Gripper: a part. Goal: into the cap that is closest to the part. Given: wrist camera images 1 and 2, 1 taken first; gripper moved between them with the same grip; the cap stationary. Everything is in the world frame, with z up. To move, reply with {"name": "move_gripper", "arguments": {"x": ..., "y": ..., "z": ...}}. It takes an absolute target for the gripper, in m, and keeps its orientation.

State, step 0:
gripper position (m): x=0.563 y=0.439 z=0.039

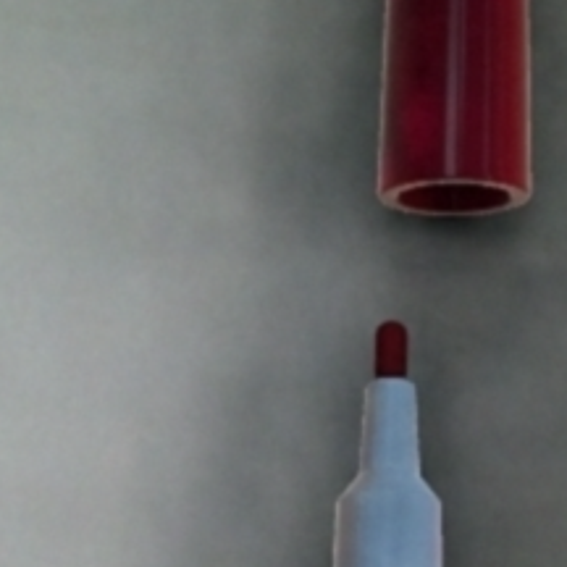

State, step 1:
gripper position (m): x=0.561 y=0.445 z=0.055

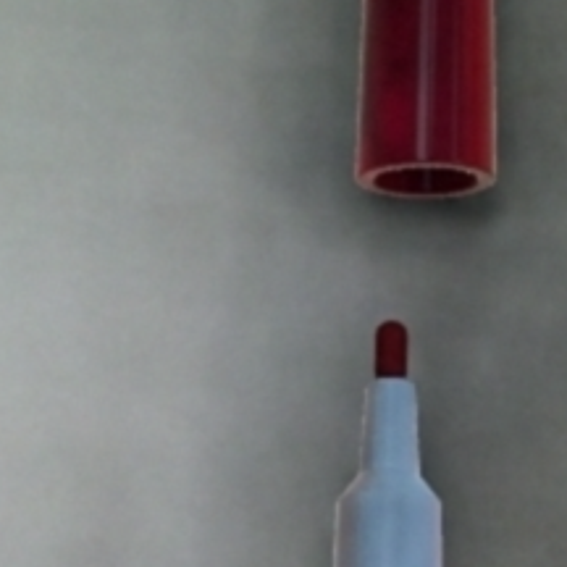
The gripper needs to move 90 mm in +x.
{"name": "move_gripper", "arguments": {"x": 0.651, "y": 0.445, "z": 0.055}}
